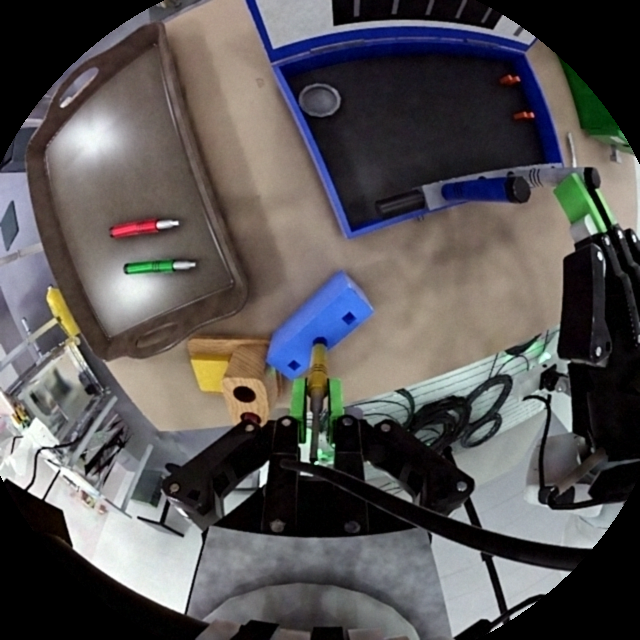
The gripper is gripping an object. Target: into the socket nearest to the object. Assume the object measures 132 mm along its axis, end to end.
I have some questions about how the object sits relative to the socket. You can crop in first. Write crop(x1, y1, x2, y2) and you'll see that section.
crop(260, 310, 360, 410)
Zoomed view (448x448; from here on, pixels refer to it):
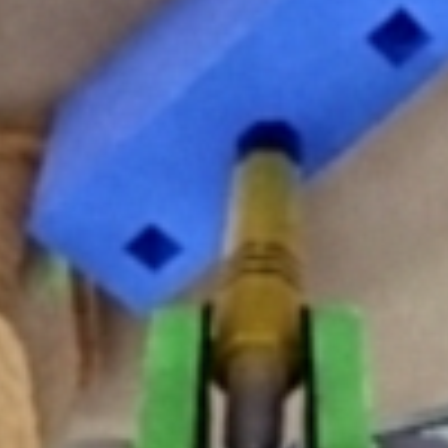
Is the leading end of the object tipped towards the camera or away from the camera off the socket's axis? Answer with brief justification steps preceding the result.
Leading end at (268,165)
50 mm back along its center line: (261,287)
If it were straight, that would be at (279,328)
The difference has a component of 39.4 px towards the camera
At about 4.64 px/mm, that's 39.4 / 4.64 = 8.5 mm
Its back end leans asin(8.5 / 50) = 10° that way, so its leading end points away from the camera
Answer: away
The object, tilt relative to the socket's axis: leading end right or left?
right
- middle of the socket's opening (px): (270,149)
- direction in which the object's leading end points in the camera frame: [0.02, -0.29, 0.96]
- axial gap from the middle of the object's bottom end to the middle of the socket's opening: 5.8 mm
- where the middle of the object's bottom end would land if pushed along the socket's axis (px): (267,149)
